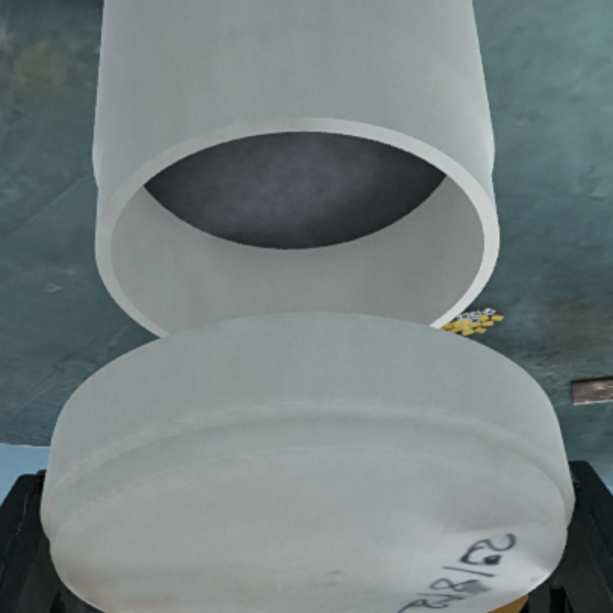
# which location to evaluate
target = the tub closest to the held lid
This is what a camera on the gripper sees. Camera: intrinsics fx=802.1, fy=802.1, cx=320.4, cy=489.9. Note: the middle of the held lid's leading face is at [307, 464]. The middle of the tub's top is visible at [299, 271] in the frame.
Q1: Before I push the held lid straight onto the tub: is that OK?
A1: No. Swing the held lid's rear end 6.4 degrees away from the camera, pivoting on its leading end. Shift the held lid 4.6 mm towards the camera. Then push it straight on.
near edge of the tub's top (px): [292, 115]
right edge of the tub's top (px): [497, 263]
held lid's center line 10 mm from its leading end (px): [309, 535]
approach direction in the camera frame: [-0.04, -0.94, 0.34]
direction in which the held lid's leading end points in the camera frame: [-0.03, -0.89, 0.45]
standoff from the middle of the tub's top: 26.2 mm
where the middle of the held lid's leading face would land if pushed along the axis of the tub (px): [300, 290]
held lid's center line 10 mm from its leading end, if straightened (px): [310, 538]
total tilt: 6.4 degrees
